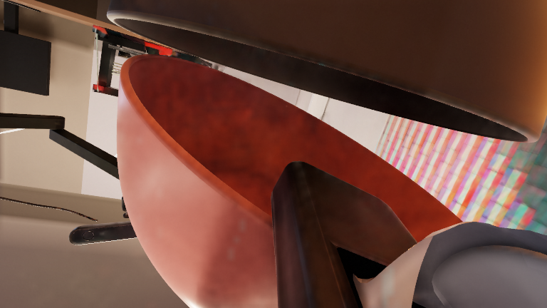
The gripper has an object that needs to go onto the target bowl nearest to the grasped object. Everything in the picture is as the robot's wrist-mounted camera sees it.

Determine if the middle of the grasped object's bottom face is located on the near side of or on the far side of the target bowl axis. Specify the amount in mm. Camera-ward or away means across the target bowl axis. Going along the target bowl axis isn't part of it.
Can't tell exactly from this view: probably between 18.0 mm to the near side and 12.0 mm to the far side. I'd look again from closer, or from another side.
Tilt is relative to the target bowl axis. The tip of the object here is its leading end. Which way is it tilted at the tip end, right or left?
right
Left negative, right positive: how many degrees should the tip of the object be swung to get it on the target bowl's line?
-12.9°
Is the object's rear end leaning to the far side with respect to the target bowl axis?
Yes
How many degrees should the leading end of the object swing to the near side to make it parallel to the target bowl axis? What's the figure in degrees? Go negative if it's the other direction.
-3.0
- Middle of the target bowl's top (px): (308, 86)
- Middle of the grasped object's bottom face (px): (319, 140)
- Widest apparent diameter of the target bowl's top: 447 px
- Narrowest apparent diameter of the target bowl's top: 32 px
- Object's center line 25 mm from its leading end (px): (294, 180)
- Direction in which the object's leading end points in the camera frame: [0.47, -0.82, -0.32]
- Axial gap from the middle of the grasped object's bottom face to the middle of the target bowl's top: 23.4 mm
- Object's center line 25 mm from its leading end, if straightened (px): (304, 185)
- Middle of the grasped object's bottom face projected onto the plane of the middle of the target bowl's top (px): (335, 93)
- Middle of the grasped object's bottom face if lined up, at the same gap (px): (295, 130)
